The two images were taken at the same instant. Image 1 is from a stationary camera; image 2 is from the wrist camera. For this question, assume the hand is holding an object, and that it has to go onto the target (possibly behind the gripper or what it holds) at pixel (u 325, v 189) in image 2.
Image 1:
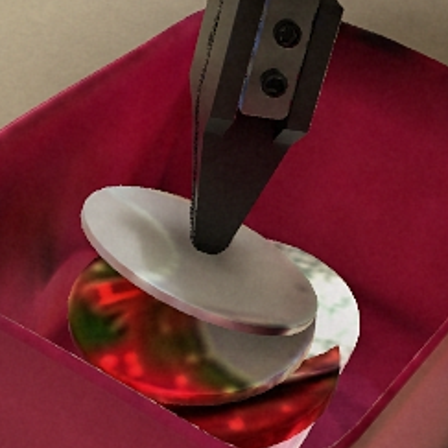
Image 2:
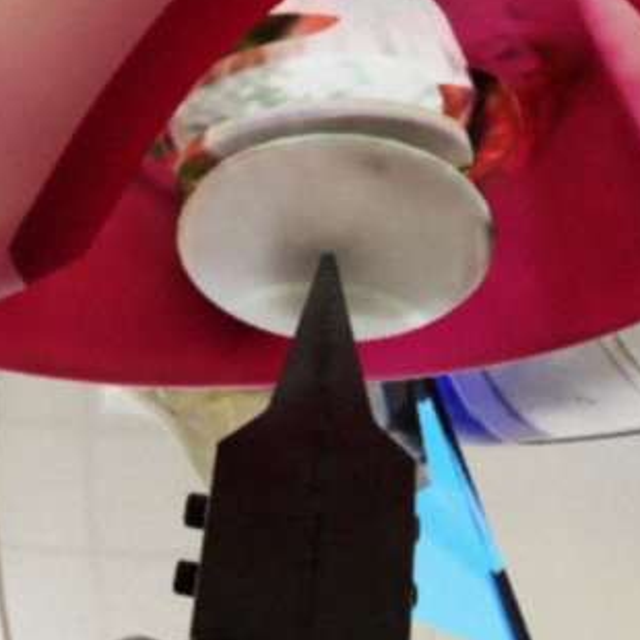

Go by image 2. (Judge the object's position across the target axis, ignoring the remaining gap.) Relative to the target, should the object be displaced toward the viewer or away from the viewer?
Away from the viewer
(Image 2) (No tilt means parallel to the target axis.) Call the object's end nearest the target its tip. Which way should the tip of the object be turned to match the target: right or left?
Left
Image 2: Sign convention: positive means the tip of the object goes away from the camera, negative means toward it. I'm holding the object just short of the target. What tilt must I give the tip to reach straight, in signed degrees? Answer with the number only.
-25.1
